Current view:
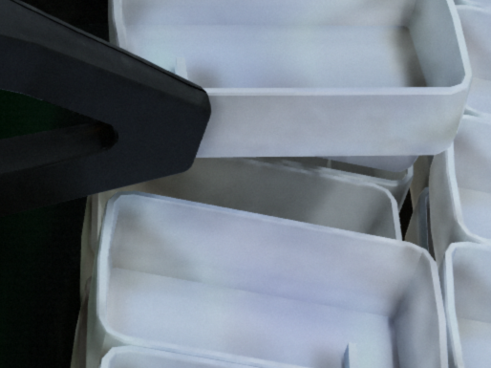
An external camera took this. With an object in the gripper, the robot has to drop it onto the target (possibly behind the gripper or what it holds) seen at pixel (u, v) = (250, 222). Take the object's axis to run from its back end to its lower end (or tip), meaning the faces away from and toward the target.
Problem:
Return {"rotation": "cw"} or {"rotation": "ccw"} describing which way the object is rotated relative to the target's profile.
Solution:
{"rotation": "ccw"}
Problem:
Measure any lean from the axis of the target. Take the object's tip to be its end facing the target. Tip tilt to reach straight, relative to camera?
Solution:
7° toward the camera.
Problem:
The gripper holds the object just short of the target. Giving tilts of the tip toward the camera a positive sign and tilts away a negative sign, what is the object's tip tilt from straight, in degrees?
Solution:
-7°
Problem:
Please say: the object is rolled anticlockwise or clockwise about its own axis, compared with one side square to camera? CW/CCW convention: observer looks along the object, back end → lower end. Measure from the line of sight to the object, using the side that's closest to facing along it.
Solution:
anticlockwise
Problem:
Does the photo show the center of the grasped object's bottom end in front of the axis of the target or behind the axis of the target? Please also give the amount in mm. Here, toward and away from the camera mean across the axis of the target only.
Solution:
in front, 4.2 mm
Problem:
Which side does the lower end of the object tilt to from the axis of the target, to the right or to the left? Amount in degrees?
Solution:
right, 7°
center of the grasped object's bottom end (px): x=278, y=95
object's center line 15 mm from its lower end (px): x=287, y=29
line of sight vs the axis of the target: 53°
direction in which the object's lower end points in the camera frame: [-0.12, 0.70, 0.70]
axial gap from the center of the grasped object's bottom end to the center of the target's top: 31.6 mm
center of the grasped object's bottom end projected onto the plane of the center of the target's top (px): x=236, y=232
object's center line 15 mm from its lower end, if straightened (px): x=299, y=25
